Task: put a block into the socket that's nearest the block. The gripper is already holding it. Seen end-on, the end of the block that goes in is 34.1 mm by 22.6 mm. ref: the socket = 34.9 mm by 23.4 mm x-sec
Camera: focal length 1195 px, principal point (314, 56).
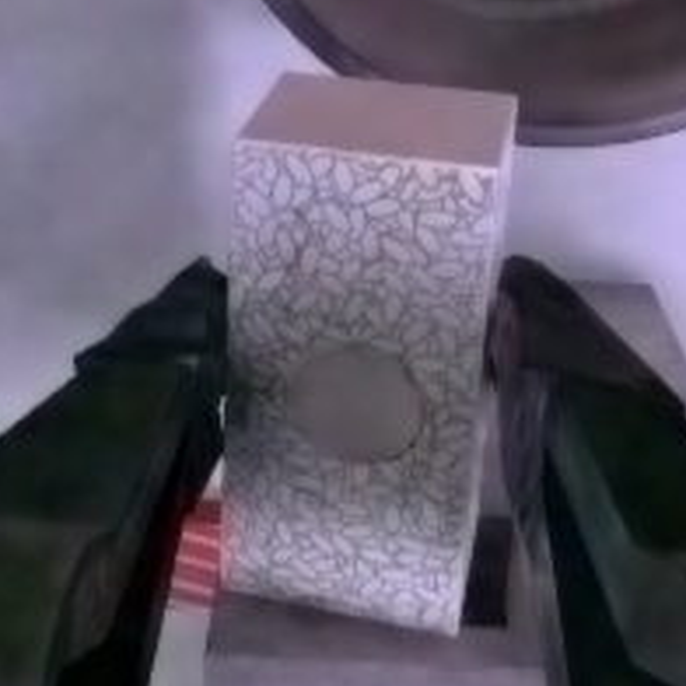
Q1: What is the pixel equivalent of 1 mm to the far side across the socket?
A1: 4.7
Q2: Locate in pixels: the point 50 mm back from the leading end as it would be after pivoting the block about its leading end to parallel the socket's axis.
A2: (362, 241)
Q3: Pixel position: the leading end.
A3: (352, 553)
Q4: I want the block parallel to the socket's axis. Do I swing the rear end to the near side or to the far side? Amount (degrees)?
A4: far side, 5 degrees
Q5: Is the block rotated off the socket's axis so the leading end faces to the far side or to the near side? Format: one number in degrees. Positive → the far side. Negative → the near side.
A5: 5
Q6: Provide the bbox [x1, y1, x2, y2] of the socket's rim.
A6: [278, 507, 533, 629]
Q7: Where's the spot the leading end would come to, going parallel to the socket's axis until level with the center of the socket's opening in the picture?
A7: (351, 561)
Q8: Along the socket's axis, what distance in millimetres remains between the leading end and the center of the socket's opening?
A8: 1.3 mm
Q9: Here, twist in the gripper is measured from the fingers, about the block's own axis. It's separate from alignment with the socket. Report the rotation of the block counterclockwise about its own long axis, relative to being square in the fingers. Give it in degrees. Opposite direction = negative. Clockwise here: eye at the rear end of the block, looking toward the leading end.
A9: -11
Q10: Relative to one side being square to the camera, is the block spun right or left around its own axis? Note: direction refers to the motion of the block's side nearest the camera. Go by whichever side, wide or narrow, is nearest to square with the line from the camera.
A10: left
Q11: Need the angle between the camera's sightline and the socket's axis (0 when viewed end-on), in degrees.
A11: 51 degrees
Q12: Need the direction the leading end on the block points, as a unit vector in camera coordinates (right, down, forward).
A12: [-0.02, 0.93, 0.37]
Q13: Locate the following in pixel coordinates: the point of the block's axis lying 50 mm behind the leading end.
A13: (362, 256)
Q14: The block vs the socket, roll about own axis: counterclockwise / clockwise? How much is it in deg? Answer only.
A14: clockwise, 12 degrees
